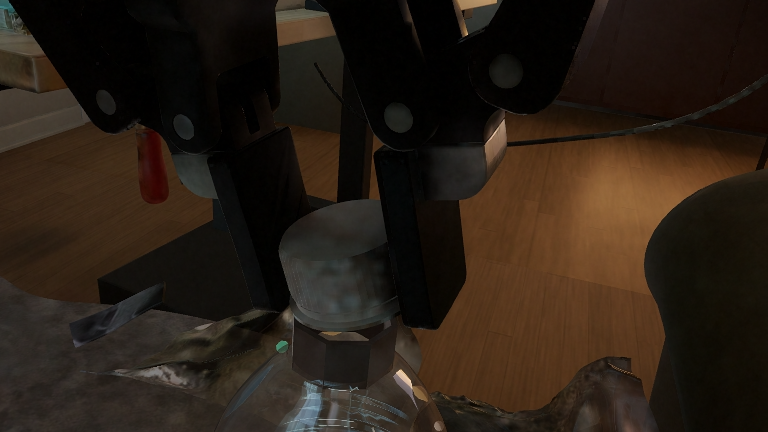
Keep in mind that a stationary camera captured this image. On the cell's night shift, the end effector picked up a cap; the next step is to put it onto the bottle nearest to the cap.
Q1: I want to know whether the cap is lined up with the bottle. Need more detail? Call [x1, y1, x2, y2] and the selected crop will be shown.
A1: [260, 140, 520, 400]
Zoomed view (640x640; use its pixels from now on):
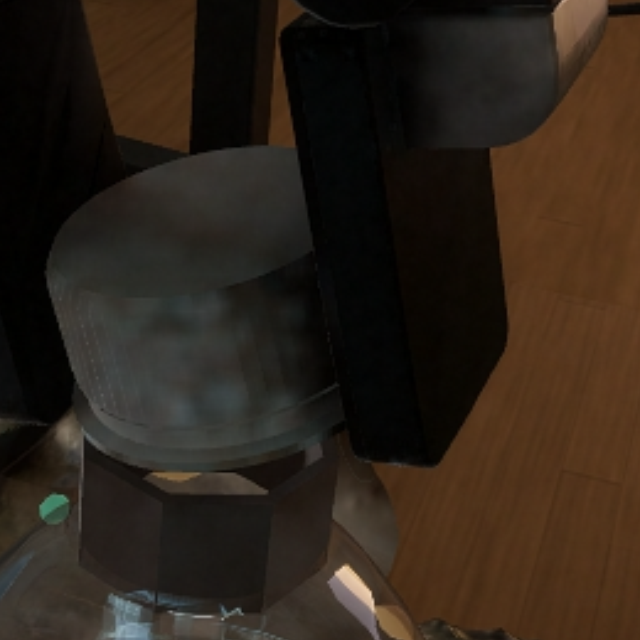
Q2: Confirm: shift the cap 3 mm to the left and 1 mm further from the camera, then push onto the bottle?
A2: Not yet. Swing the cap's rear end 16.6° to the right, pivoting on its bottom. Then make that move, and push it straight on.
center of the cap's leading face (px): [243, 369]
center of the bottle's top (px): [209, 428]
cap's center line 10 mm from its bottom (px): [219, 272]
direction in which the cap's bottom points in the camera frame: [0.19, 0.88, 0.43]
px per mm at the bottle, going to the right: 11.0
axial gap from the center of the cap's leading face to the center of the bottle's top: 7 mm
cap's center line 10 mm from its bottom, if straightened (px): [252, 269]
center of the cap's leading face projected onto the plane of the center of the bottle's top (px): [237, 435]
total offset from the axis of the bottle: 3 mm
